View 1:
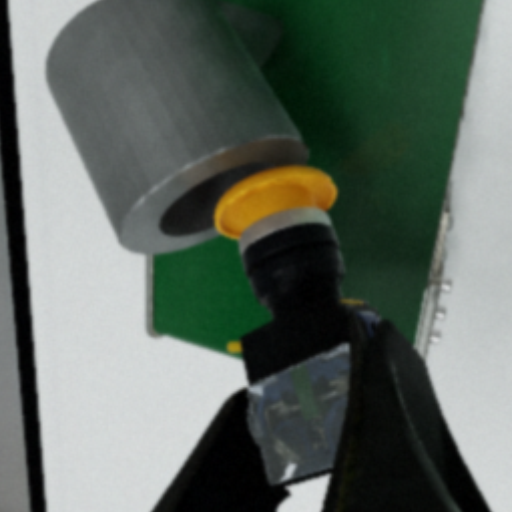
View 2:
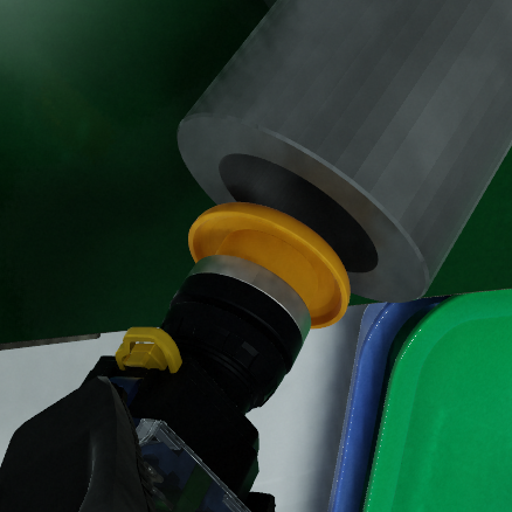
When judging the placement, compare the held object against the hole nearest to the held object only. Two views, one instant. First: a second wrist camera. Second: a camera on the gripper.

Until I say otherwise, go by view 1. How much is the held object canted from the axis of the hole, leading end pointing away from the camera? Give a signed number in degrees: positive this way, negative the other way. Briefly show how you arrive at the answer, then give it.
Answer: If it were straight, the held object would be seen about 72° from end-on
It's seen about 61° from end-on
Its back end leans 72 - 61 = 11° closer to the camera, so its leading end points farther from the camera
So: 11
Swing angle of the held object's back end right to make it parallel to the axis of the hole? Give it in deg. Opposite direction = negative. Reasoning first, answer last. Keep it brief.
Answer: Leading end at x=273, y=195
50 mm back along its center line: x=322, y=356
If it were straight, that would be at x=358, y=341
The difference has a component of 39.5 px left
At about 3.72 px/mm, that's 39.5 / 3.72 = 10.6 mm
Its back end leans asin(10.6 / 50) = 12° that way, so its leading end points right
So: 12
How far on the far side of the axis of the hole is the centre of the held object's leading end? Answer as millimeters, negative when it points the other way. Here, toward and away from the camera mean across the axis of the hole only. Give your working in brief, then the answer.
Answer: View 1: leading end at x=273, y=195, hole at x=221, y=201
View 2: leading end at x=275, y=253, hole at x=296, y=215
Let g be the gap along the axis, d the offset away from view 1's camera, and s the offset to the right in view 1
s ≈ 14.5 mm
In view 1 it looks 5.7 mm out along the axis: 0.94 g + 0.35 d - 0.02 s = 5.7
In view 2 it looks 1.0 mm across the axis (right is positive): -0.92 d + 0.38 s = 1.0
Solving: g = 4.5 mm, d = 4.9 mm
So: 4.9
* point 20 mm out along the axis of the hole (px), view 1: x=252, y=258
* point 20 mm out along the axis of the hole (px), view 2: x=242, y=294
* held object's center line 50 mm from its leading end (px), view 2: x=164, y=456
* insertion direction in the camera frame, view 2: [0.53, -0.74, 0.41]
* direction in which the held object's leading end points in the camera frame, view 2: [0.39, -0.67, 0.63]
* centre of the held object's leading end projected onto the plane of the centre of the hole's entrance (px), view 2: x=286, y=237
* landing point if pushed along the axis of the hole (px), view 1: x=265, y=183
